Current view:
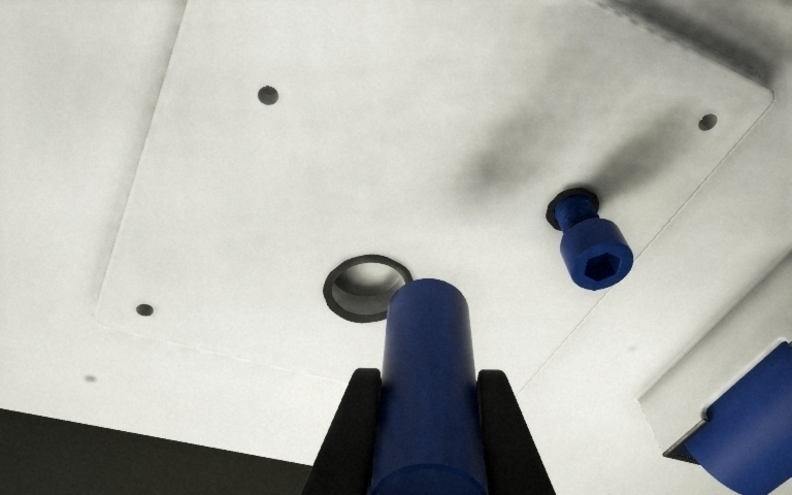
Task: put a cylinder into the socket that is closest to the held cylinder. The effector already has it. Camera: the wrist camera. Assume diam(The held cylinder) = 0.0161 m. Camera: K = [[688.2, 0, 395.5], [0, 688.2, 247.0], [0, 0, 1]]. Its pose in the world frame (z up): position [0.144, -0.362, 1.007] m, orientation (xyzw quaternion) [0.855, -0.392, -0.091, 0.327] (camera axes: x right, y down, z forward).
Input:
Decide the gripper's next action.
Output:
Tilt the cylinder's rear end 7 degrees right and 13 degrees to the far side, pivoting on its leading end. Move the cylinder 12 mm left and 11 mm to the far side. Then guide it straight in.

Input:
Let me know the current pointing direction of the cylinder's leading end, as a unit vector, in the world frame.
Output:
[-0.06, -0.24, -0.97]

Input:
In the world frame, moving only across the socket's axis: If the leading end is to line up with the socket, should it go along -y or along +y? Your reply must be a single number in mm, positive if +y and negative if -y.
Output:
-1

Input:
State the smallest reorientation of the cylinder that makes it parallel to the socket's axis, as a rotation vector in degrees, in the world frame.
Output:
[14, -4, 0]

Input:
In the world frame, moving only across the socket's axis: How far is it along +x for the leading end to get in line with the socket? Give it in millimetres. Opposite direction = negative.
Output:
-16

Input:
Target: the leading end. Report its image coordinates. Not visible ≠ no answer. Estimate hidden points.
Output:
[428, 312]

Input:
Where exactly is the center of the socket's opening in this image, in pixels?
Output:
[369, 290]

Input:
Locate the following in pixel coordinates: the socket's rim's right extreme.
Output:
[405, 285]

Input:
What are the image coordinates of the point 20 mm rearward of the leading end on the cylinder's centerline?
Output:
[428, 375]

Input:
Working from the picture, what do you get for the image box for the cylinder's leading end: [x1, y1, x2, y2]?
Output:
[387, 277, 468, 346]

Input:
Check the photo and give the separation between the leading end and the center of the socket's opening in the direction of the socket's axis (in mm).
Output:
21

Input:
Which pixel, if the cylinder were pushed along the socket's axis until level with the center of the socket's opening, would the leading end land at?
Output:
[415, 246]
